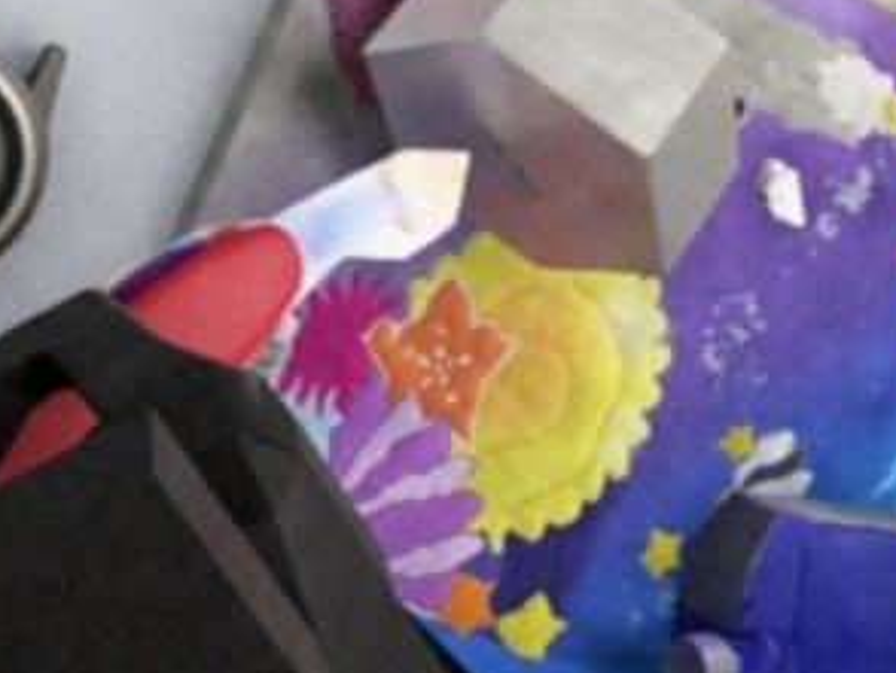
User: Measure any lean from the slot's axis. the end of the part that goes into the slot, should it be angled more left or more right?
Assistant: left
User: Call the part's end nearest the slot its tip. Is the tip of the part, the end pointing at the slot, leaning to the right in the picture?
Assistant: Yes
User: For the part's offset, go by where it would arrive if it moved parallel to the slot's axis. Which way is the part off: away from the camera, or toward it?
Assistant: toward
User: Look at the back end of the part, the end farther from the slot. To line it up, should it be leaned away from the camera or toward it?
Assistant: Away
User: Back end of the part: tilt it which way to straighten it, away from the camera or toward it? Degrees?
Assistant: Away from the camera, 2°
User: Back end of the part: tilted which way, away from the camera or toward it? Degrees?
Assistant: Toward the camera, 2°
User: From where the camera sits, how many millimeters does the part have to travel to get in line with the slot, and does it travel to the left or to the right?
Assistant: 5.6 mm, to the right
